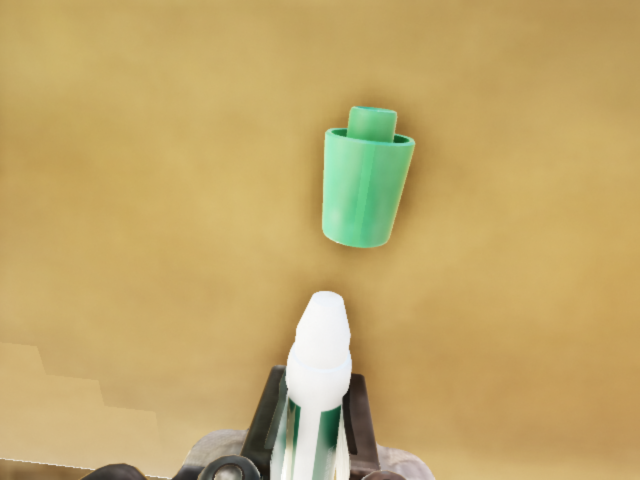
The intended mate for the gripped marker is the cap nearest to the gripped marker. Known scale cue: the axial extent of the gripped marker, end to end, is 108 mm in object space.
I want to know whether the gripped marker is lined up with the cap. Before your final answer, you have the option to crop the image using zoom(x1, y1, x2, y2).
zoom(190, 160, 510, 480)
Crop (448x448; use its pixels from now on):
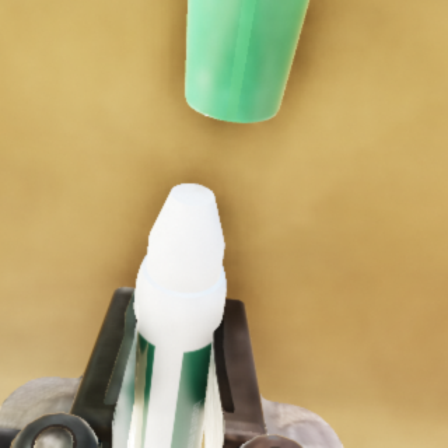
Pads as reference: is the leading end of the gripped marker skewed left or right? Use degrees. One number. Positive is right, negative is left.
1
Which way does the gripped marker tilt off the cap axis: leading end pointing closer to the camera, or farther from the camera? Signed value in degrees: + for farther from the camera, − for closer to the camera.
4
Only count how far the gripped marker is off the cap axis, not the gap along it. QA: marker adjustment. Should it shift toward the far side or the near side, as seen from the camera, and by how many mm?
Far side, 2.5 mm
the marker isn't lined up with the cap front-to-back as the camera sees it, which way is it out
forward, toward the camera
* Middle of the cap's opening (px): [231, 102]
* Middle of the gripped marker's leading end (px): [192, 194]
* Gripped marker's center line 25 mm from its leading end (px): [178, 303]
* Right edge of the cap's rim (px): [274, 108]
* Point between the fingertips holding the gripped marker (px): [175, 331]
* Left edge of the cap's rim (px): [189, 96]
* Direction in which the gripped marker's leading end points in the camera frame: [0.10, -0.93, -0.35]
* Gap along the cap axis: 18.0 mm
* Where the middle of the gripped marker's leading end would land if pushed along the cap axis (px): [204, 104]
